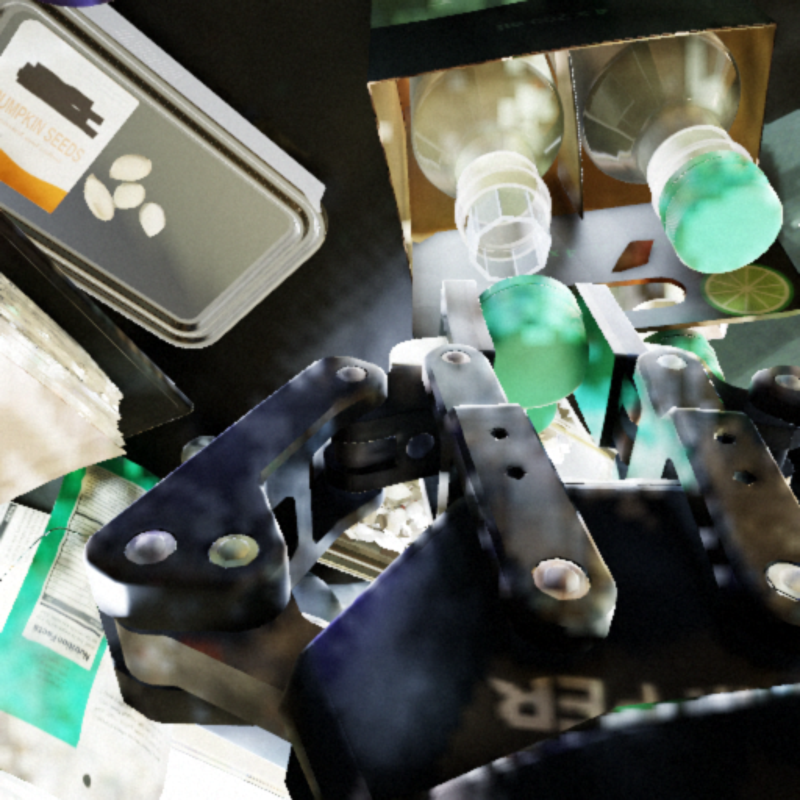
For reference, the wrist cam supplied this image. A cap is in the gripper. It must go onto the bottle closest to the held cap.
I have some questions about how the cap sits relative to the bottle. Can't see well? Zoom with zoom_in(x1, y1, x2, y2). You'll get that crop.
zoom_in(370, 110, 620, 360)
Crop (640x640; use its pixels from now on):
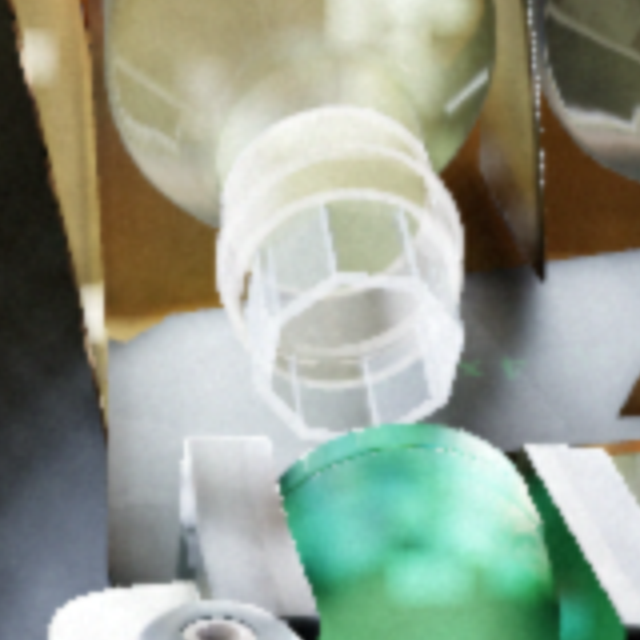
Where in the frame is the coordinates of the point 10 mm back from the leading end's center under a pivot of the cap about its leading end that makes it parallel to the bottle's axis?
(404, 607)
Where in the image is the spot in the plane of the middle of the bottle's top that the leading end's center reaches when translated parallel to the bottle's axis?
(361, 381)
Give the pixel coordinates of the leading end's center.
(390, 534)
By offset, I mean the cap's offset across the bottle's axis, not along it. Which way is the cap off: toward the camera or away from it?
Away from the camera, 2 mm.
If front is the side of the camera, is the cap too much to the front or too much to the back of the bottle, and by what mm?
Too much to the back, 2 mm.
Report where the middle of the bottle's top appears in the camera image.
(358, 362)
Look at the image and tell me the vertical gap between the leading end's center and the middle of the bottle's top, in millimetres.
24
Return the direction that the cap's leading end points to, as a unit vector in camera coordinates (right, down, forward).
[0.00, -0.72, 0.69]
